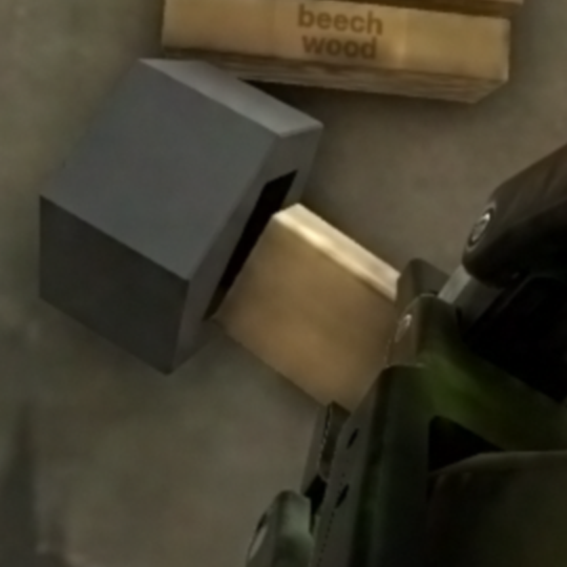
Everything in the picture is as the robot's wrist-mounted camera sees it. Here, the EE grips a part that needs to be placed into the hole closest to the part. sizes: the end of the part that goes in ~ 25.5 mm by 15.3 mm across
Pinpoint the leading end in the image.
(254, 260)
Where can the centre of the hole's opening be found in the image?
(251, 243)
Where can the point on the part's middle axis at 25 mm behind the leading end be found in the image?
(362, 333)
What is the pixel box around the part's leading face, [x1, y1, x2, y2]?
[209, 201, 297, 322]
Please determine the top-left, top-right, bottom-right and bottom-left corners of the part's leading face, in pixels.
(272, 212), (297, 201), (238, 302), (209, 322)
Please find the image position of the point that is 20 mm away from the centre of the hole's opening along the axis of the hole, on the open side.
(340, 294)
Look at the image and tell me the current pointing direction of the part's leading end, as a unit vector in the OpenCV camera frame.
[-0.83, -0.53, 0.18]
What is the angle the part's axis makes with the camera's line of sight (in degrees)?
79 degrees
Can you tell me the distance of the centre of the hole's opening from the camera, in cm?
15.8 cm
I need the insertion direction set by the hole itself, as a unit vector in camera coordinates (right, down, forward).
[-0.87, -0.46, 0.18]
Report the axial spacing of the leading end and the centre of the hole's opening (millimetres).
2.2 mm
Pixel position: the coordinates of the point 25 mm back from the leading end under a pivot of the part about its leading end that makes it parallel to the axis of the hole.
(367, 324)
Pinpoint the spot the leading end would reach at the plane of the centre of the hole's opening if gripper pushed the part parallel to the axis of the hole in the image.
(245, 254)
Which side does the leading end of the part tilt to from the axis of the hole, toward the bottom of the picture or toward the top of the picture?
up
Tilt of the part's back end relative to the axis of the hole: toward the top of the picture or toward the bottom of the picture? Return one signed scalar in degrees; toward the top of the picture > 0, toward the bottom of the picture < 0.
-4
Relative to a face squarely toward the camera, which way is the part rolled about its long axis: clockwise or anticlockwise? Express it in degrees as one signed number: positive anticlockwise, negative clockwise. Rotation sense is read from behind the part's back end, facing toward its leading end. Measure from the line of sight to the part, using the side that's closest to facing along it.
21
